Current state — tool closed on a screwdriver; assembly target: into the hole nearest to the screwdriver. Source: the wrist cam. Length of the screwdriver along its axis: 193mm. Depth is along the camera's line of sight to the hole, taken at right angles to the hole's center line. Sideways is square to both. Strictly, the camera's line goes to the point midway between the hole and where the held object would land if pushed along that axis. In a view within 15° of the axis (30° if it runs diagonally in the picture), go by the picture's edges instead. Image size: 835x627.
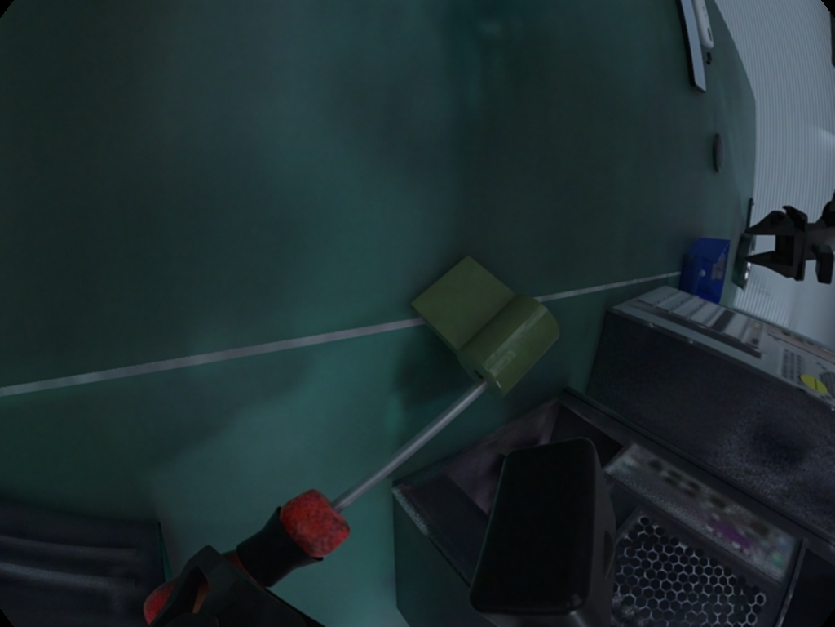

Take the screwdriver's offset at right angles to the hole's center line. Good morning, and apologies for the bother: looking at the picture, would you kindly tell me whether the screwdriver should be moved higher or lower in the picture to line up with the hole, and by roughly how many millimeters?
Higher, by 4.5 mm
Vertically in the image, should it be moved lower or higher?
Higher
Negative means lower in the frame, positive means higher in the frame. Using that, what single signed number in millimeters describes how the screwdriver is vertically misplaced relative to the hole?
-4.5 mm
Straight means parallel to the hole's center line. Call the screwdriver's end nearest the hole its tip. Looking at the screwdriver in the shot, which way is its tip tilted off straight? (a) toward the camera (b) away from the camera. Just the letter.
b
